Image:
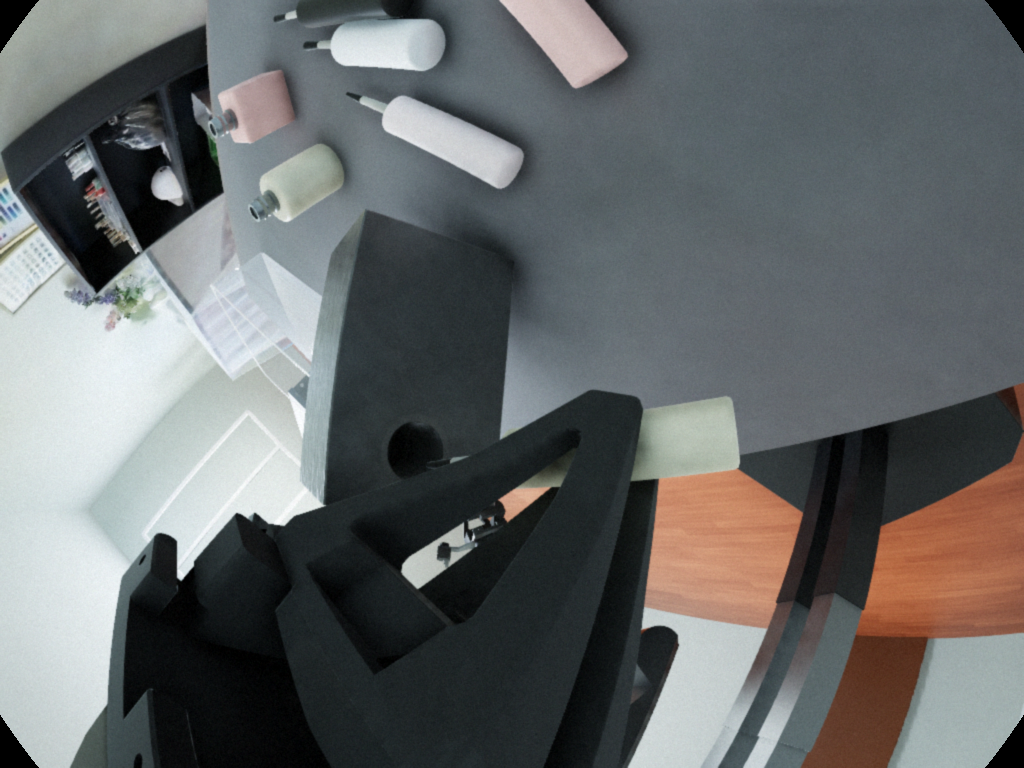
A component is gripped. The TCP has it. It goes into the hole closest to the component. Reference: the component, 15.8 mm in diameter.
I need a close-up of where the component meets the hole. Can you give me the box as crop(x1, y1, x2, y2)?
crop(320, 340, 670, 690)
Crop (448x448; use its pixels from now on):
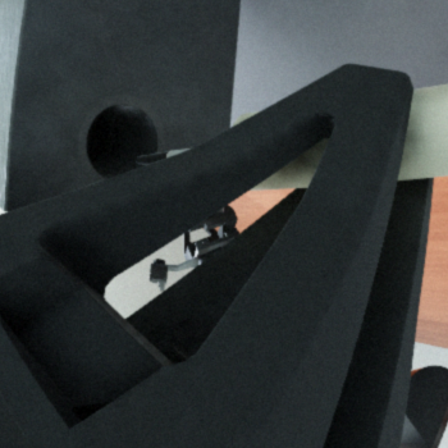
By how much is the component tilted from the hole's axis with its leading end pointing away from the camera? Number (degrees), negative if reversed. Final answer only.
-19
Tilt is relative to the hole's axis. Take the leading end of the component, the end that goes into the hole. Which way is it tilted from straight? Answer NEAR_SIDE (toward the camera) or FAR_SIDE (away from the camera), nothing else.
NEAR_SIDE
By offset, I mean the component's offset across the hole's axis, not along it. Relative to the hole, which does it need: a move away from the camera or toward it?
away
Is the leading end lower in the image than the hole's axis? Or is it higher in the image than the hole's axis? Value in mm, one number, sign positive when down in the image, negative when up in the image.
3.3
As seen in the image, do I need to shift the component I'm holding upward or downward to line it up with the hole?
upward
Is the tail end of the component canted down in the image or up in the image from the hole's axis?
Up
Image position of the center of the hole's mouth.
[123, 143]
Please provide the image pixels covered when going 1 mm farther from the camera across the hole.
3.4
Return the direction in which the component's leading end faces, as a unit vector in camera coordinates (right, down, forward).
[-0.85, 0.17, 0.50]
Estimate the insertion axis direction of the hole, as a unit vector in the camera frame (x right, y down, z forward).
[-0.61, 0.05, 0.79]
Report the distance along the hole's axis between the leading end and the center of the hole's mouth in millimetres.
17.5 mm
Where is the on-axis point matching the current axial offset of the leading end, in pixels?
[153, 149]
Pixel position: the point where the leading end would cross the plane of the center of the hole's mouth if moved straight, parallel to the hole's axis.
[109, 152]
